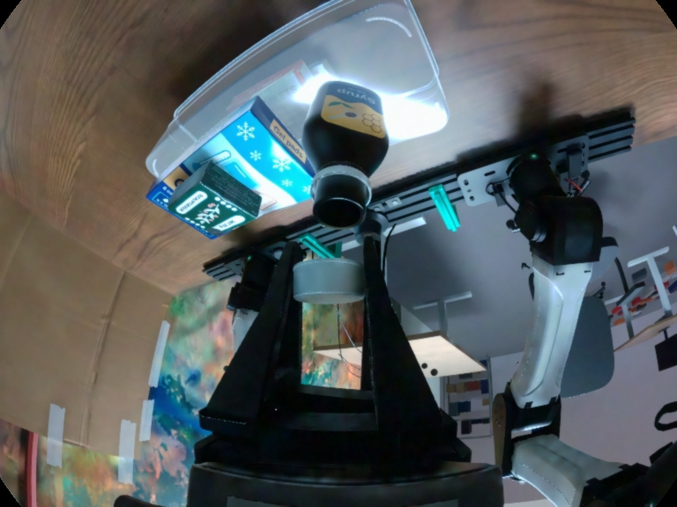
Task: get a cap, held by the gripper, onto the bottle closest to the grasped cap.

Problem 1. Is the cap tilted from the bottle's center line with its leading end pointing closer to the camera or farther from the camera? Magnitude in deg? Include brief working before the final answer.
If it were straight, the cap would be seen about 61° from end-on
It's seen about 75° from end-on
Its tail end leans 75 - 61 = 14° farther from the camera, so its leading end points closer to the camera
Final answer: closer, 14 degrees
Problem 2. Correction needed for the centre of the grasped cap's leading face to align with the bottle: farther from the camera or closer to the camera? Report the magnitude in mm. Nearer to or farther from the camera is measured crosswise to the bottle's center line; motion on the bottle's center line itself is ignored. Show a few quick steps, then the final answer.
Leading end at (328, 268), bottle at (339, 214)
Gap along the axis ≈ 24.8 mm
Pushed straight on, it lands at (333, 222)
Its miss has a component of 9.1 px farther from the camera
Scale that way ≈ 1.33 px/mm
Offset = 9.1 / 1.33 = 6.8 mm
Final answer: closer, 6.8 mm
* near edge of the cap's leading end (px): (330, 257)
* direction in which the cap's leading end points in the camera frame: [-0.02, -0.95, 0.31]
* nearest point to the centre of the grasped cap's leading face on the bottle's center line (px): (335, 260)
